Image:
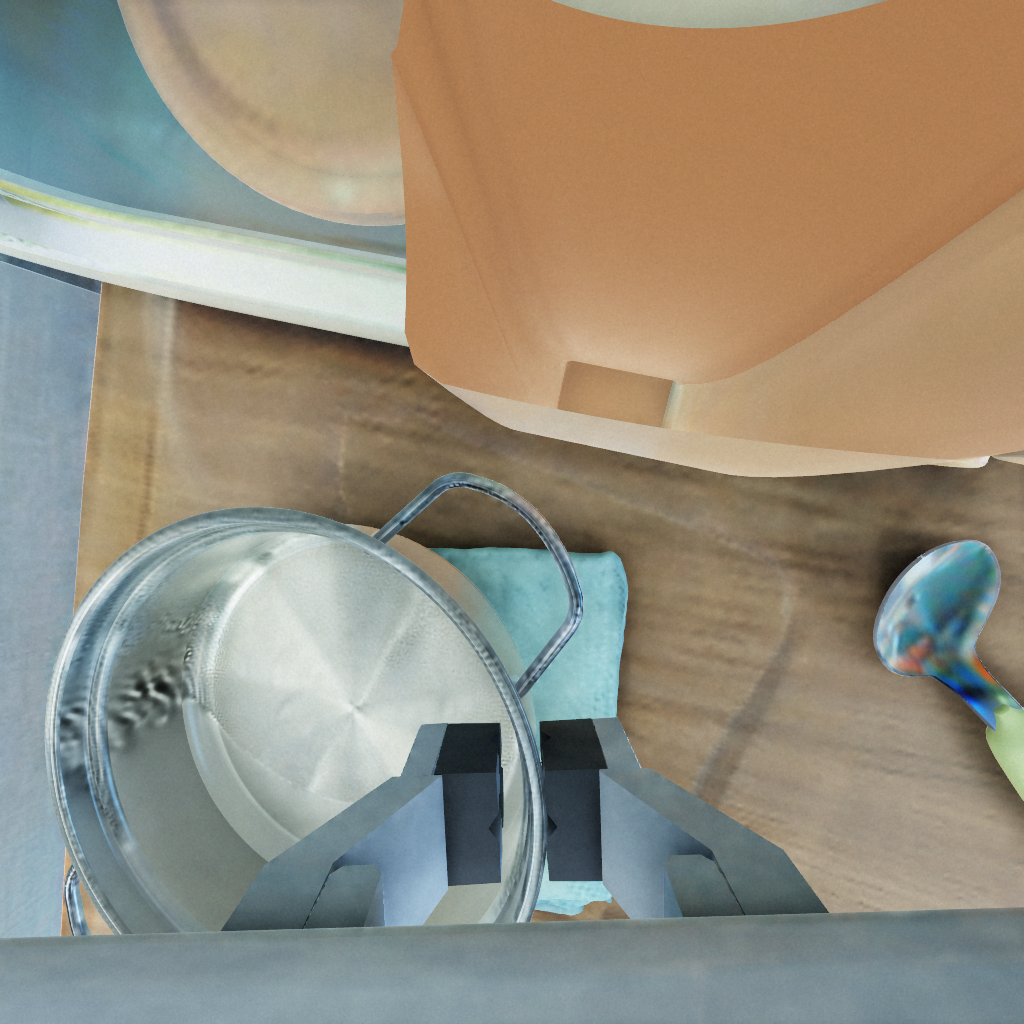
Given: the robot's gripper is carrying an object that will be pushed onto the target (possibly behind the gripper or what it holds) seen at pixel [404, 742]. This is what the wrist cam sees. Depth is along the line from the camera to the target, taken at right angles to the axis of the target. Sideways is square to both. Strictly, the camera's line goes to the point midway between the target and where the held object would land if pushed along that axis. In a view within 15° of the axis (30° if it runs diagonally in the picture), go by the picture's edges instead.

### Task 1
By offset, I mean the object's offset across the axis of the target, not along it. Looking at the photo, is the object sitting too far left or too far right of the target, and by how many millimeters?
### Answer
Too far left, 15 mm

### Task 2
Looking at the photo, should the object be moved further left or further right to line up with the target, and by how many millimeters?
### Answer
Further right, 15 mm

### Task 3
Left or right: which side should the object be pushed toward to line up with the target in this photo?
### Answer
right

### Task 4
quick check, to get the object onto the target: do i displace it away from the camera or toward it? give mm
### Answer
away from the camera, 9 mm

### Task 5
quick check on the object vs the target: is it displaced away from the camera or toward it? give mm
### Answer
toward the camera, 9 mm

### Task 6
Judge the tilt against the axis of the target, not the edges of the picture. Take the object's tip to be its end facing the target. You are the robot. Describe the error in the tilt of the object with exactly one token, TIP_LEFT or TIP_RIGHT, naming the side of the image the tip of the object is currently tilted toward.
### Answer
TIP_RIGHT
